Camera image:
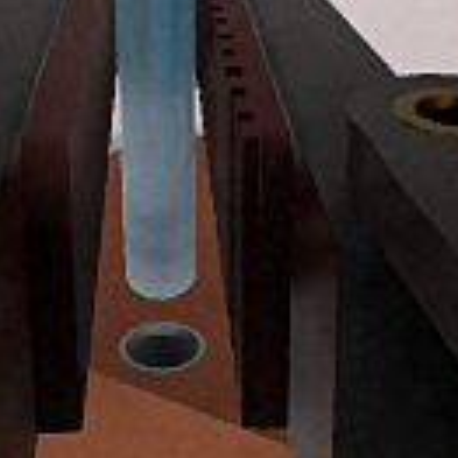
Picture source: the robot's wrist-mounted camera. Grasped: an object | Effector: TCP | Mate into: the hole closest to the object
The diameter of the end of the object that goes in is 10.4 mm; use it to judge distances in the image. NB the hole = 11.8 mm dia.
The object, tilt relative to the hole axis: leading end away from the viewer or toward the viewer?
Away

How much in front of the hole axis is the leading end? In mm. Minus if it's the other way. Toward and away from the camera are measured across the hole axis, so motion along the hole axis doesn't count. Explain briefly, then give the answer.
Leading end at (160, 274), hole at (162, 345)
Gap along the axis ≈ 14.0 mm
Pushed straight in, it lands at (163, 355)
Its miss has a component of 9.7 px toward the viewer
Scale that way ≈ 3.79 px/mm
Offset = 9.7 / 3.79 = 2.6 mm
Answer: 2.6
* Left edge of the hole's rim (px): (125, 347)
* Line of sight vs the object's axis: 48°
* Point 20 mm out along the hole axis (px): (159, 230)
